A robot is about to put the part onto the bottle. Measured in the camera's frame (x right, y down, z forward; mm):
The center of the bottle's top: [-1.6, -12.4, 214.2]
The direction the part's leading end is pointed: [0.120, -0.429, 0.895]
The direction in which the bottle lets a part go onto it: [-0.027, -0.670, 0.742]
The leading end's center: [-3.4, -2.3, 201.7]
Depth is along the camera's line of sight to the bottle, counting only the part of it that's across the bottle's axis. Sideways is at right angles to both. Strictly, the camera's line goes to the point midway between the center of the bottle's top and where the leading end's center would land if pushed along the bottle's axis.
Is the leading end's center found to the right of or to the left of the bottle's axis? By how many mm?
left, 2.2 mm

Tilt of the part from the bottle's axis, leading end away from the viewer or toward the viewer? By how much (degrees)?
away, 17 degrees

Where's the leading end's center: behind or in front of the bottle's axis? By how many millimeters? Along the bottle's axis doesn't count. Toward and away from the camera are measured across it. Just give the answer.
in front, 0.9 mm

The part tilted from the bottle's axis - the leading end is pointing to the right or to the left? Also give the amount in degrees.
right, 8 degrees
